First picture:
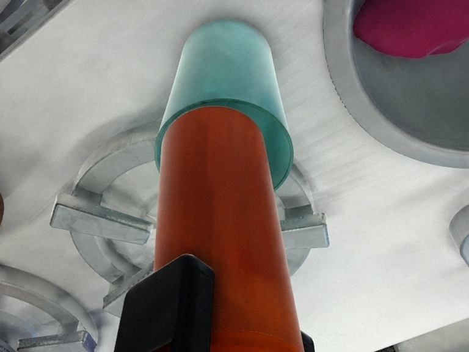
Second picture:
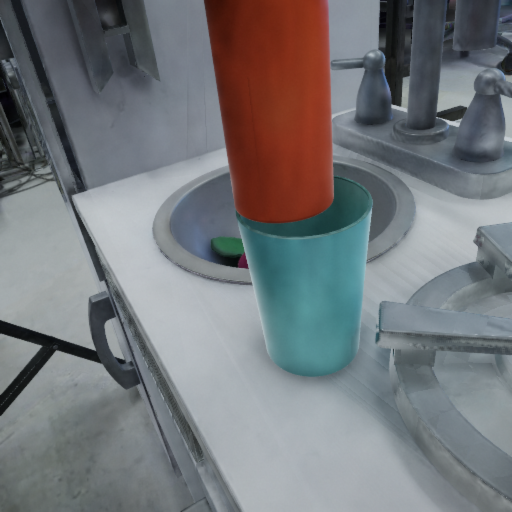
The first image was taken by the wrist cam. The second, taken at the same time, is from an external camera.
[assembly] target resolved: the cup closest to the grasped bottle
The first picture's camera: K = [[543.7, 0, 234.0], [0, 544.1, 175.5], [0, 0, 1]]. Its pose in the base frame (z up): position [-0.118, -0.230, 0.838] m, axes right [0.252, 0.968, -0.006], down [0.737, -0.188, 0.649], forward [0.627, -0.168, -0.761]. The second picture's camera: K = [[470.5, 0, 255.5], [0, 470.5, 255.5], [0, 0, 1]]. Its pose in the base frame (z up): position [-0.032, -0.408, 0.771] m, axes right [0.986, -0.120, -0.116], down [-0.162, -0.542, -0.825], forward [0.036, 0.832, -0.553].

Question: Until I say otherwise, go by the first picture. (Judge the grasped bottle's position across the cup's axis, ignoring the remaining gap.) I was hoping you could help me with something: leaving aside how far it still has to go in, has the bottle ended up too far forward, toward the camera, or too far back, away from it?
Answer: forward
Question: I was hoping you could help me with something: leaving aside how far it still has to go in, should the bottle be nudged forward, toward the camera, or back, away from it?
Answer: back
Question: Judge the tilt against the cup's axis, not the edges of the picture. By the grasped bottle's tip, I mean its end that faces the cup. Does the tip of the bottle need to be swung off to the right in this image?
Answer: Yes.
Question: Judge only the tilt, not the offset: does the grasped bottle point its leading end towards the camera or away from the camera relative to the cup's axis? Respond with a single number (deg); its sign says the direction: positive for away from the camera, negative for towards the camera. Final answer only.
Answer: 1
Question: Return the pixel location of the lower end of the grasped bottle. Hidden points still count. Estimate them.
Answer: (213, 147)
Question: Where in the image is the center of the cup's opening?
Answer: (223, 158)
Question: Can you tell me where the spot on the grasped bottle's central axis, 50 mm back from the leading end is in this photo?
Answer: (220, 263)
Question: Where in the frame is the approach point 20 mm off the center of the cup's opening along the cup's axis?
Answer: (222, 198)
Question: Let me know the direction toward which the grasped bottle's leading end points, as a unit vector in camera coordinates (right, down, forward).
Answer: [-0.07, -0.64, 0.76]
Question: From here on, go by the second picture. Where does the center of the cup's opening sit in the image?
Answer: (302, 202)
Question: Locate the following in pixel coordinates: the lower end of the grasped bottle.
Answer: (284, 203)
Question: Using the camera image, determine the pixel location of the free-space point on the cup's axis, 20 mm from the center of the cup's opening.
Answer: (298, 147)
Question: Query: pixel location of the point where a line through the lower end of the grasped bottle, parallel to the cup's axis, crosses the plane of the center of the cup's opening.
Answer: (284, 207)
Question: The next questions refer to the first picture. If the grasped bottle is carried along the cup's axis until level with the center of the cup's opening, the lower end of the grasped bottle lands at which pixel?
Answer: (213, 144)
